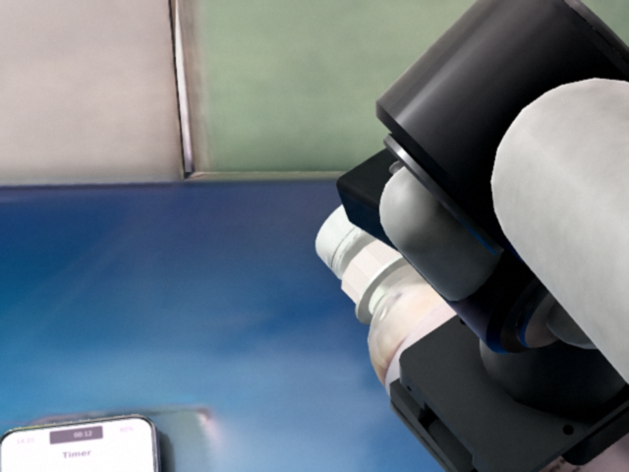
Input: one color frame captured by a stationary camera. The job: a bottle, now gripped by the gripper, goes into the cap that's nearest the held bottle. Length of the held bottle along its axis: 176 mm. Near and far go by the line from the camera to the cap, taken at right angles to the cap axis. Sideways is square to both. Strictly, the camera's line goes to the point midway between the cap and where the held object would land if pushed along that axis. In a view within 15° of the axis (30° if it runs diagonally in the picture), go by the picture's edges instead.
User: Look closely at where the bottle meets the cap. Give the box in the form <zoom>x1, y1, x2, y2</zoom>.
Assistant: <zoom>270, 180, 450, 360</zoom>
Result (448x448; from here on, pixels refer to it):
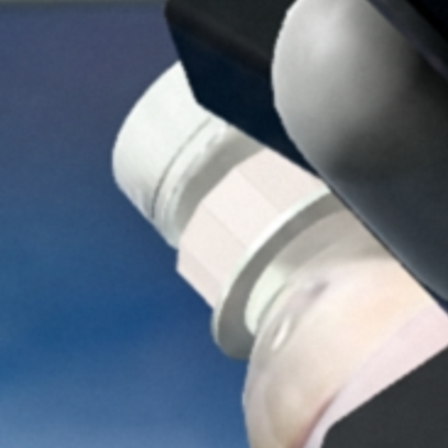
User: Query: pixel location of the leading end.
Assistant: [250, 211]
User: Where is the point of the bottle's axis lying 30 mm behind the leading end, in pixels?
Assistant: [359, 322]
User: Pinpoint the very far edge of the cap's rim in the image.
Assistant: [281, 203]
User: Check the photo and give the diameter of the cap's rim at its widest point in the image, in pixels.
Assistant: 197 px
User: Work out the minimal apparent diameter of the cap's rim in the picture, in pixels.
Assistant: 87 px
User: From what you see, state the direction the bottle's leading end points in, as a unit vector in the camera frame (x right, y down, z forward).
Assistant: [-0.61, -0.63, 0.48]
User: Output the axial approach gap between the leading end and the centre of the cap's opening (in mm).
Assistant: 5.5 mm
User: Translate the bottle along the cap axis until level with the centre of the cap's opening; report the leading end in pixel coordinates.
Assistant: [231, 191]
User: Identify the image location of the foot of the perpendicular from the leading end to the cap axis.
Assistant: [272, 192]
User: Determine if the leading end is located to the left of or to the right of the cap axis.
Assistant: Left
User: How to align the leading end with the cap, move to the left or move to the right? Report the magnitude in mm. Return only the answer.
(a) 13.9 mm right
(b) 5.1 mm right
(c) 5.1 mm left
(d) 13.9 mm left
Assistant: b
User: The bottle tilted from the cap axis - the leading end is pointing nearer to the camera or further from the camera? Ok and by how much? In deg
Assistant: Further, 1 degree
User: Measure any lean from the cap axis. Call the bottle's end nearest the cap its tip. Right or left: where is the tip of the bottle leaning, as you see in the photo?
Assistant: left
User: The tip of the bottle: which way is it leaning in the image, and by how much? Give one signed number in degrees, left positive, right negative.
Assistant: 2°
